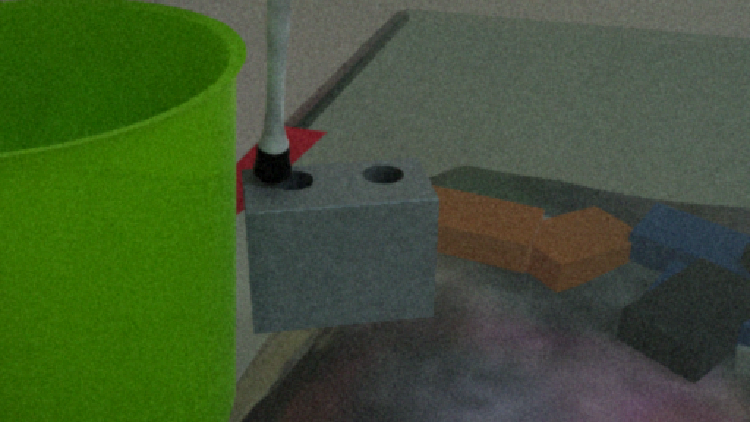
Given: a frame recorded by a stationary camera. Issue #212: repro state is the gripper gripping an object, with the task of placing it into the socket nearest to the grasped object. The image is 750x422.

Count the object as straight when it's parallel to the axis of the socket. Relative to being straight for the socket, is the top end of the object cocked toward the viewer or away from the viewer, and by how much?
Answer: Toward the viewer, 14°
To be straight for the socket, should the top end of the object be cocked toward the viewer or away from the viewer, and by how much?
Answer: Away from the viewer, 14°
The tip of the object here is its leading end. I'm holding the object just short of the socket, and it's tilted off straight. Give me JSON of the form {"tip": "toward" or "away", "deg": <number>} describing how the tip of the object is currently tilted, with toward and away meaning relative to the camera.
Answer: {"tip": "away", "deg": 14}
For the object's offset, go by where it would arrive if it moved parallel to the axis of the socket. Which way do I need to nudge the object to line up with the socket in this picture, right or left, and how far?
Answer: Right, 7.3 mm
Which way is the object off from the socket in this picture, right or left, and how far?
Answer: Left, 7.3 mm
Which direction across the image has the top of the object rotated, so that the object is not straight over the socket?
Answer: Right
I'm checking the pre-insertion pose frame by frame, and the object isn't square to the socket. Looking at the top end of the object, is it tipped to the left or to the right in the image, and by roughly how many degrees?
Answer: To the right, about 4°
